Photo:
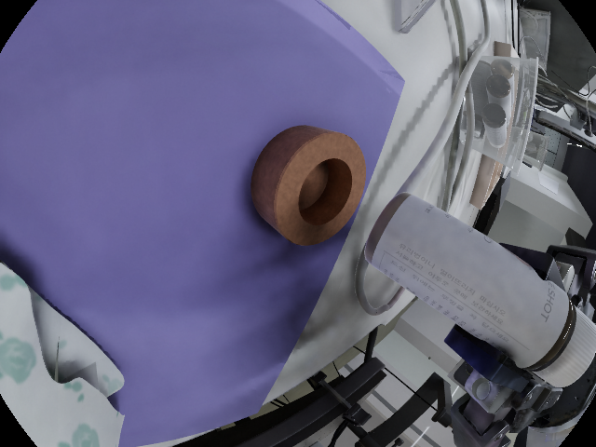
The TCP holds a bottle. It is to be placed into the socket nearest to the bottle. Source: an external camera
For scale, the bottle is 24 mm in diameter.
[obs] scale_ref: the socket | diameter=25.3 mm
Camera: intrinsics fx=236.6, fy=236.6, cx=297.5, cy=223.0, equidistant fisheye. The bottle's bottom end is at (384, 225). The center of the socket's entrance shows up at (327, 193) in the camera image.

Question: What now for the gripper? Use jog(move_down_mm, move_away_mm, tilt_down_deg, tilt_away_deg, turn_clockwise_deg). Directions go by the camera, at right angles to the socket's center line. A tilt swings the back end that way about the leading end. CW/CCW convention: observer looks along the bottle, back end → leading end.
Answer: jog(-0.2, -2.0, -1, -9, 0)
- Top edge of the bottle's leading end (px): (403, 191)
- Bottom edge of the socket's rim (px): (310, 224)
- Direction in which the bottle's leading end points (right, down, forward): [-0.68, -0.48, 0.56]
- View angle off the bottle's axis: 74°
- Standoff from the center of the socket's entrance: 24 mm
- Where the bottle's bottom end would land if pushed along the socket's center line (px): (330, 195)
